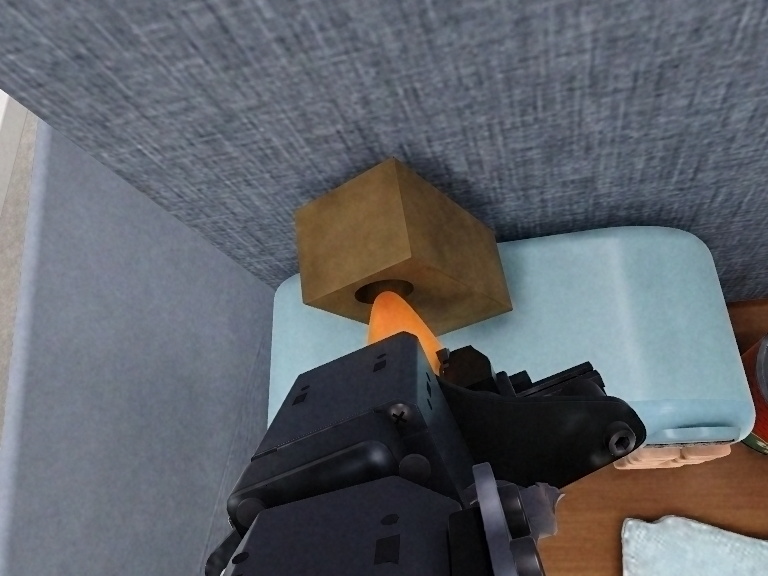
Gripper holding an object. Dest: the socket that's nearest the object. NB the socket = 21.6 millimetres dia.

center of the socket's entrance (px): (384, 292)
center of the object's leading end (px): (384, 292)
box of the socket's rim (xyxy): [354, 279, 413, 304]
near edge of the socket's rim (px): (382, 280)
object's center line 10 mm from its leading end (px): (392, 318)
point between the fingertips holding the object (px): (415, 398)
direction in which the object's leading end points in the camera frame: [-0.26, -0.88, 0.40]
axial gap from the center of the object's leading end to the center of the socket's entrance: 3.6 mm
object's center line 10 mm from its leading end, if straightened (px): (388, 319)
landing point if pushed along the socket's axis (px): (382, 283)
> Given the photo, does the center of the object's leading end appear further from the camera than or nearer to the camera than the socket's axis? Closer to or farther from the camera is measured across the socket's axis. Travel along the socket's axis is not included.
nearer
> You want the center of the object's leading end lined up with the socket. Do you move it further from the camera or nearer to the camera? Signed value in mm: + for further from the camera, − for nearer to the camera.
8.4
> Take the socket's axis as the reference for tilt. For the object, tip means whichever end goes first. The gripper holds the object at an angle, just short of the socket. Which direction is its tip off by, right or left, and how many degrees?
Left, 7 degrees
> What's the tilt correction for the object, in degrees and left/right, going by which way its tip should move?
7° right
